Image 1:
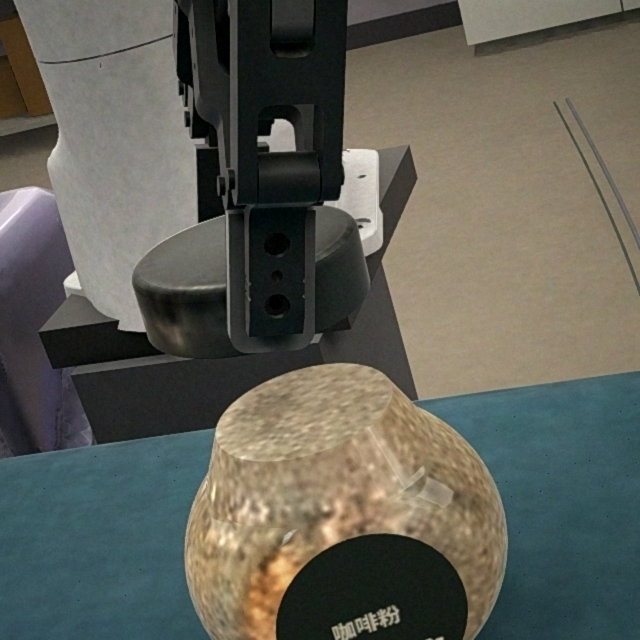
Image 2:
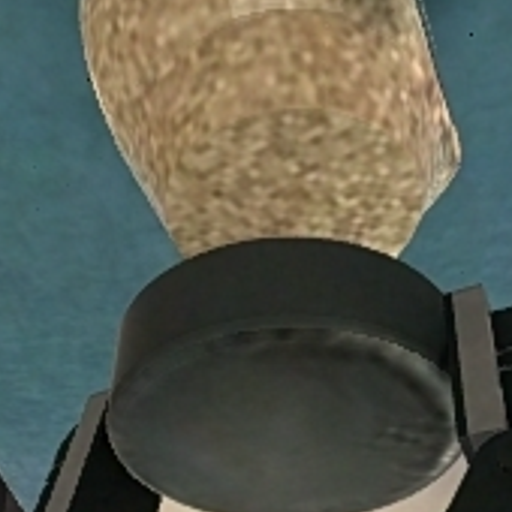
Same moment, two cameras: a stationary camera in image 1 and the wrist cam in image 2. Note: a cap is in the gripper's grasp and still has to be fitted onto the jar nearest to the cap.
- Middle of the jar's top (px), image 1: (303,409)
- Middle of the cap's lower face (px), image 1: (258,306)
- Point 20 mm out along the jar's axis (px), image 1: (285,350)
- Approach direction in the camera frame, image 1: [0.26, 0.88, 0.41]
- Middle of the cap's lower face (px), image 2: (289,360)
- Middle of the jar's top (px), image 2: (293,215)
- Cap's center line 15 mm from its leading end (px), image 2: (290,425)
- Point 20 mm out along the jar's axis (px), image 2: (299,288)
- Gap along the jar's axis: 3.40 cm
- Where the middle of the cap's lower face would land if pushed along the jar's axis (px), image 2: (281,231)
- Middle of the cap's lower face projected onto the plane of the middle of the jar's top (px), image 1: (290,407)
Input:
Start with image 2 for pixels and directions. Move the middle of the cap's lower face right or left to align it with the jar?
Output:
Right
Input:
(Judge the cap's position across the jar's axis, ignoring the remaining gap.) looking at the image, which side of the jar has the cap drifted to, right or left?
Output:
left
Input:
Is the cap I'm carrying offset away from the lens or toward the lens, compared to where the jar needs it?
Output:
It's offset away from the lens.
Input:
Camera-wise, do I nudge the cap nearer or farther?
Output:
nearer
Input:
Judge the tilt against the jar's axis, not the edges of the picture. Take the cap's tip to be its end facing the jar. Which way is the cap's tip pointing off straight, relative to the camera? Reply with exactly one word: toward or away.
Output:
away
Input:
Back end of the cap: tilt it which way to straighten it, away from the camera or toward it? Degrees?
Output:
Away from the camera, 2°
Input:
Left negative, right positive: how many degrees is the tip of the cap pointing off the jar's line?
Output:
2°
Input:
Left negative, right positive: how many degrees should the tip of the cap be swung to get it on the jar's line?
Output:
-2°
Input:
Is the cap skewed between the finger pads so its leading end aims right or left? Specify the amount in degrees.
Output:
0°
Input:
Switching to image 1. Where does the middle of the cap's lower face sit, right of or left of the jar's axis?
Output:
Left
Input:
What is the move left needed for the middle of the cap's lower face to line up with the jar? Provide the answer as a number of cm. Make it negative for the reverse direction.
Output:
-0.34
